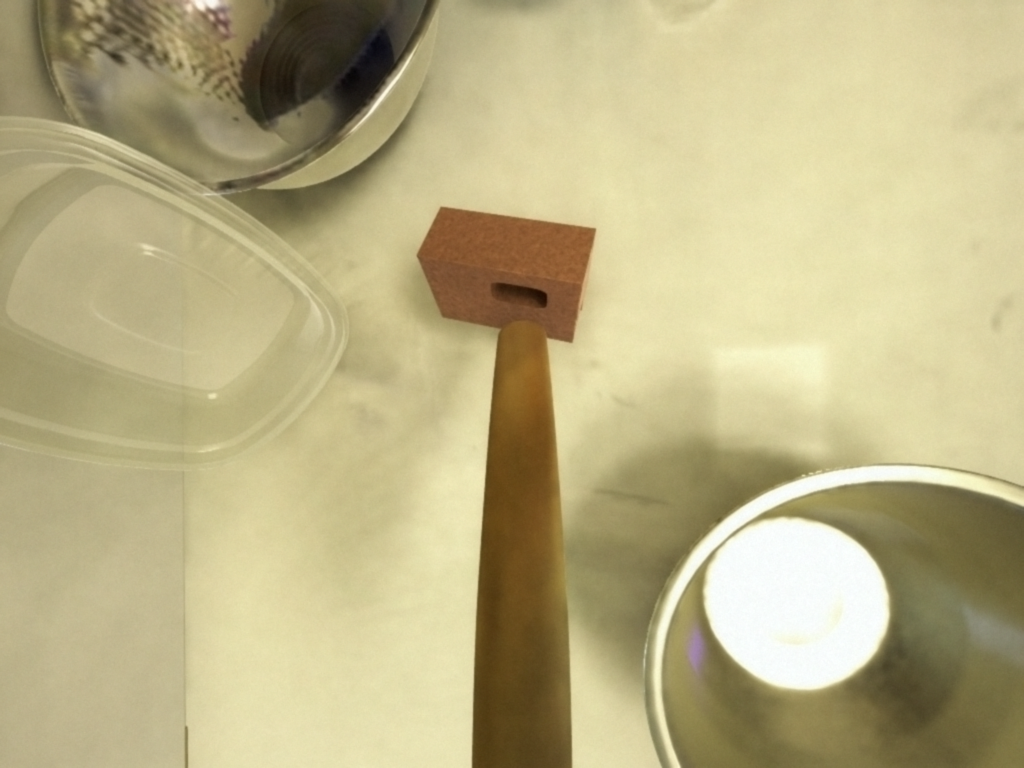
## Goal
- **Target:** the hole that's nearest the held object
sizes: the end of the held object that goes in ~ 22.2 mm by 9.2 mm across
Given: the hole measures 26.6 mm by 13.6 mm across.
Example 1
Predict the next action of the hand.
Tilt the held object's back end 12 degrees left and 15 degrees away from the camera, pivoting on its leading end. Roll it 2 degrees clockwise, as seen from its back end. Move the held object 6.0 mm left. Then guide it straight in.
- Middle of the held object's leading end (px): x=522, y=328
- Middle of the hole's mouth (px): x=518, y=295
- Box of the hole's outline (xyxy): [490, 282, 547, 308]
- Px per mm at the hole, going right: 2.2
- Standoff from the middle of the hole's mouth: 15.9 mm
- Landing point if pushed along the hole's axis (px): x=531, y=299
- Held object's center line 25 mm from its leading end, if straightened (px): x=507, y=377
